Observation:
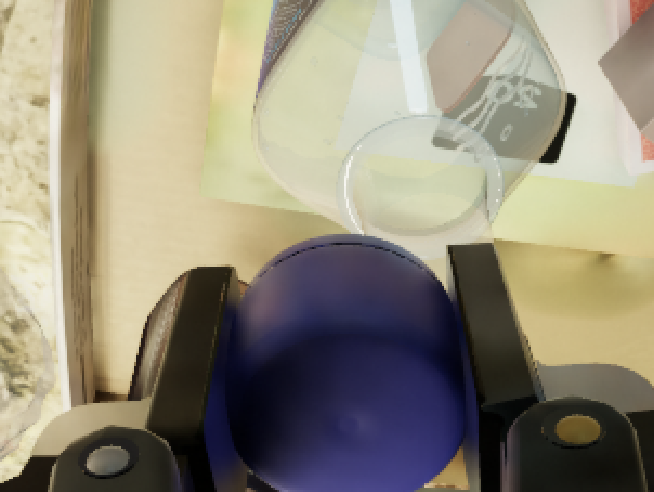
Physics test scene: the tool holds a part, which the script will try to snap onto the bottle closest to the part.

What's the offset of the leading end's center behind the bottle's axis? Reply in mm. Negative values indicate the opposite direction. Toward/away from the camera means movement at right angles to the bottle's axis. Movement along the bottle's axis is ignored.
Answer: -15

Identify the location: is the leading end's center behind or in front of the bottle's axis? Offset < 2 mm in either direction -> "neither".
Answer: in front

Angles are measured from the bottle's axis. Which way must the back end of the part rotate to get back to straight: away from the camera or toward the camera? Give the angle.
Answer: Away from the camera, 10°

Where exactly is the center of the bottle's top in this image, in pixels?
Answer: [429, 247]

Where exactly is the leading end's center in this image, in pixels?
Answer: [345, 327]

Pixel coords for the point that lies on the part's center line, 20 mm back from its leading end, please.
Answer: [347, 415]

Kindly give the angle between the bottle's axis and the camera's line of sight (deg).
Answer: 36 deg

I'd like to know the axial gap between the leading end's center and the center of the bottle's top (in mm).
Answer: 37 mm

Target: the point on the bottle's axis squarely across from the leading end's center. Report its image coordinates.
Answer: [452, 396]

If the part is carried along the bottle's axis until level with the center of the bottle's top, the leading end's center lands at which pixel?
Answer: [342, 181]
